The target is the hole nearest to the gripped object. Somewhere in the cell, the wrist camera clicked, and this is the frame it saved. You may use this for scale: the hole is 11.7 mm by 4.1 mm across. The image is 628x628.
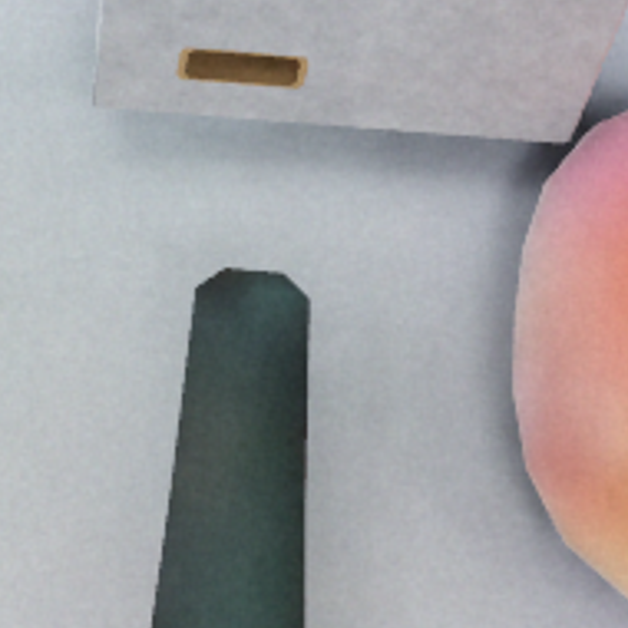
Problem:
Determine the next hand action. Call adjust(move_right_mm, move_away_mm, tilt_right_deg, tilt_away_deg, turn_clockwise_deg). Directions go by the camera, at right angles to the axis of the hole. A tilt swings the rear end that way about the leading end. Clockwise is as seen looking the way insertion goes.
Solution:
adjust(0.0, 0.3, 5, 11, 4)
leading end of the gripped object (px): (253, 279)
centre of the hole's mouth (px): (242, 68)
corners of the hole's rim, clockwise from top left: (188, 49), (301, 58), (295, 86), (184, 77)
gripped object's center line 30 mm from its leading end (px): (233, 562)
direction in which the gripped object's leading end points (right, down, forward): [0.04, -0.51, 0.86]
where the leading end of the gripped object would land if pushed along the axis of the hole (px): (242, 66)
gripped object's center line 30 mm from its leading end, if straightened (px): (270, 608)
